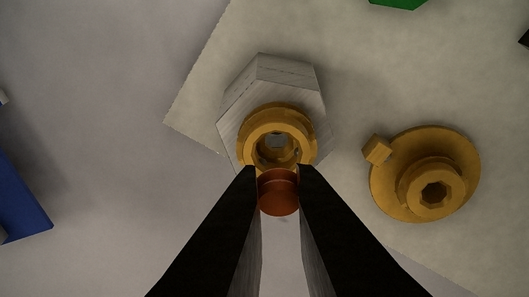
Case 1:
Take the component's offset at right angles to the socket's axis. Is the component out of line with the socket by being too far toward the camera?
Yes
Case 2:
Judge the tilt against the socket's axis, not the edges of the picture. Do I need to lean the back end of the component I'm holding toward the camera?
Yes.
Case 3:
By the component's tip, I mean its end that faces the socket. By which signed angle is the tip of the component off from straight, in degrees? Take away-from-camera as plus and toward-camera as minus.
-18.2°
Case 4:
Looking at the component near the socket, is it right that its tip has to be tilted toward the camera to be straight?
No
